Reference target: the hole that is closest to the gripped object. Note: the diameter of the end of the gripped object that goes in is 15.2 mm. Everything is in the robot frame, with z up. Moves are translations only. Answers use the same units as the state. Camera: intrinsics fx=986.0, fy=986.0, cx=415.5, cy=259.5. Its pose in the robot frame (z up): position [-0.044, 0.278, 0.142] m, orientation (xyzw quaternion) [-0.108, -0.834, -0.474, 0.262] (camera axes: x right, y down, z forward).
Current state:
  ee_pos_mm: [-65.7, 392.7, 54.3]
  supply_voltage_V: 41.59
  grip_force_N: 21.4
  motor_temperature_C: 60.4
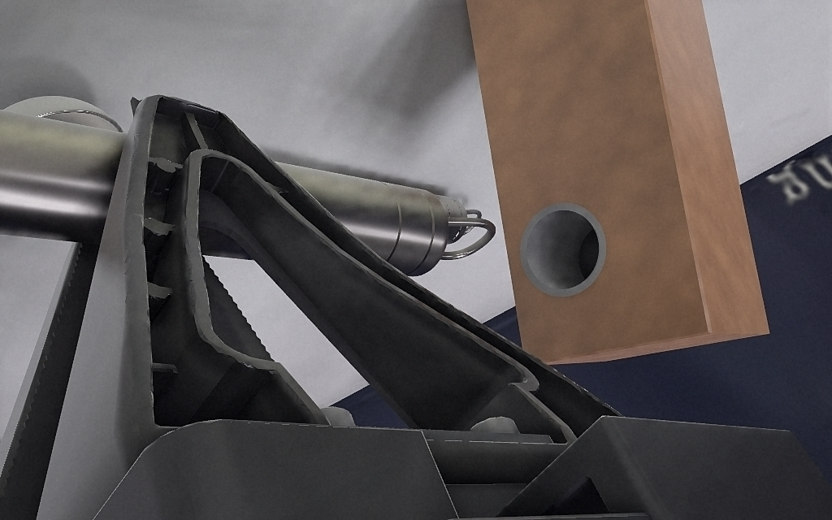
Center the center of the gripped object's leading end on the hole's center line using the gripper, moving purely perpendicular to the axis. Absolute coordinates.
[-66.6, 391.8, 54.1]
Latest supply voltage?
41.59 V
